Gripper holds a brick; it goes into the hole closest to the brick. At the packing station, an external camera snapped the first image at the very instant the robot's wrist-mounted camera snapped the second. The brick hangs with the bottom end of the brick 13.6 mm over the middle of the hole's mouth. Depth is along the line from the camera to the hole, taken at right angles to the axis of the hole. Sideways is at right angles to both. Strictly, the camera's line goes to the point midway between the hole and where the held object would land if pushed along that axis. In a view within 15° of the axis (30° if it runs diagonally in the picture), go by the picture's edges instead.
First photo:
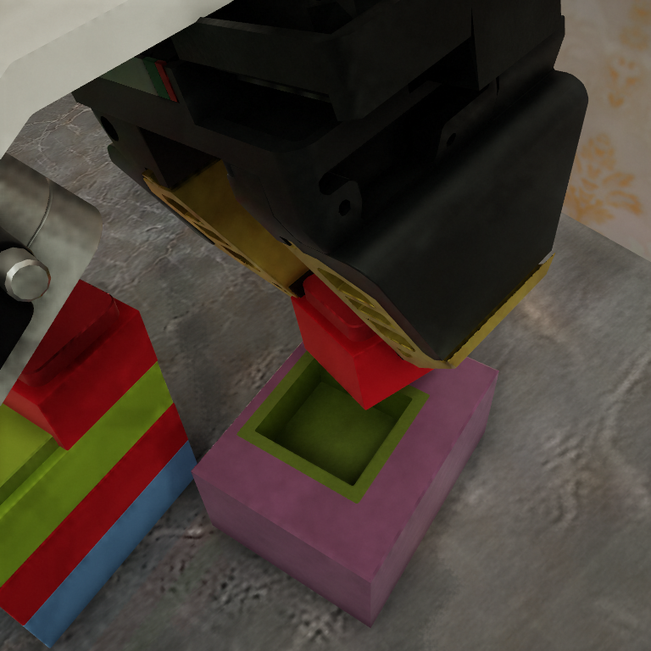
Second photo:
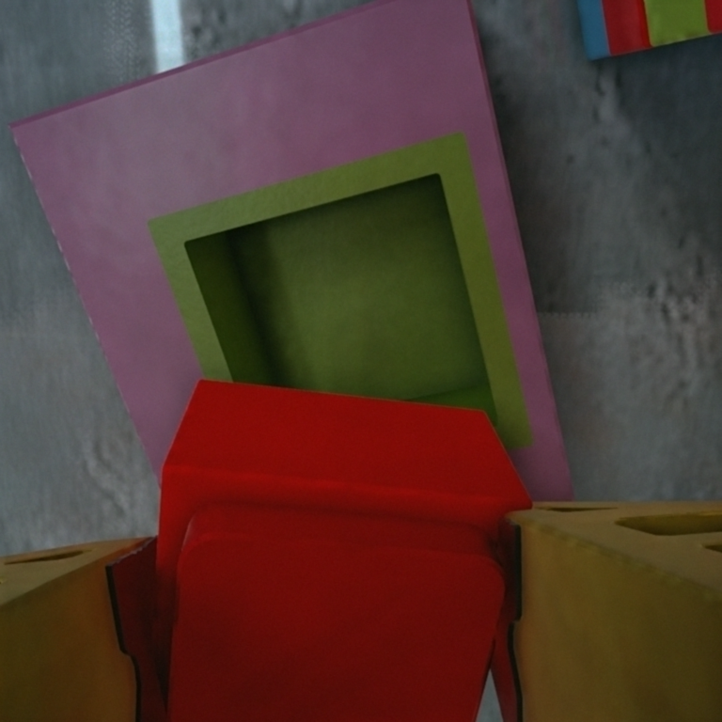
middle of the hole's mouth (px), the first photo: (334, 414)
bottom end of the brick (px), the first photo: (380, 350)
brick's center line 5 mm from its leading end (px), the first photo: (378, 336)
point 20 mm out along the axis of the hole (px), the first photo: (331, 371)
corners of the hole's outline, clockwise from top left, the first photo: (318, 352), (412, 398), (353, 486), (254, 430)
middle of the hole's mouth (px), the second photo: (343, 335)
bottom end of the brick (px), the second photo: (326, 518)
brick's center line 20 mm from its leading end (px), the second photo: (328, 643)
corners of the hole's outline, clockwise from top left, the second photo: (182, 241), (439, 172), (499, 425), (264, 469)
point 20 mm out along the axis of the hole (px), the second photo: (309, 400)
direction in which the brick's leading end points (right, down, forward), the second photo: [-0.06, -0.35, 0.93]
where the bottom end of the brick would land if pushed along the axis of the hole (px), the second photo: (345, 461)
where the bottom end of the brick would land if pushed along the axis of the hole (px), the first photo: (380, 379)
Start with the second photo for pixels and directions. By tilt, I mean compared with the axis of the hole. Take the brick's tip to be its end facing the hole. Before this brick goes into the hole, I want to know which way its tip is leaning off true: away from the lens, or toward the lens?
Away from the lens
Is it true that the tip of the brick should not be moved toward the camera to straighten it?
No
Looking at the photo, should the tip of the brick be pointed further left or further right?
It should be pointed further right.
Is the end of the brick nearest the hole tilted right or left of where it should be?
left
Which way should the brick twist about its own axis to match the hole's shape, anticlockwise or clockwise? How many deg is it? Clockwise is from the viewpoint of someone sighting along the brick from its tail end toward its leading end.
anticlockwise, 24 deg
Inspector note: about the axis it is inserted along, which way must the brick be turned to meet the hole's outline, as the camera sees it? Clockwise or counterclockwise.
counterclockwise
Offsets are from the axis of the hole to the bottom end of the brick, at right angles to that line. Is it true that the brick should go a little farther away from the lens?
No
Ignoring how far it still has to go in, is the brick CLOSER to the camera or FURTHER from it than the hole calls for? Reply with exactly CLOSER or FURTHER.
FURTHER
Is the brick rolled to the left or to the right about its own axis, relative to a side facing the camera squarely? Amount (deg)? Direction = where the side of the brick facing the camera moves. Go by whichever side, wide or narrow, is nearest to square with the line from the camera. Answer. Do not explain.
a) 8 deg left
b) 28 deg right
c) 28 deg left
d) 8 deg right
d
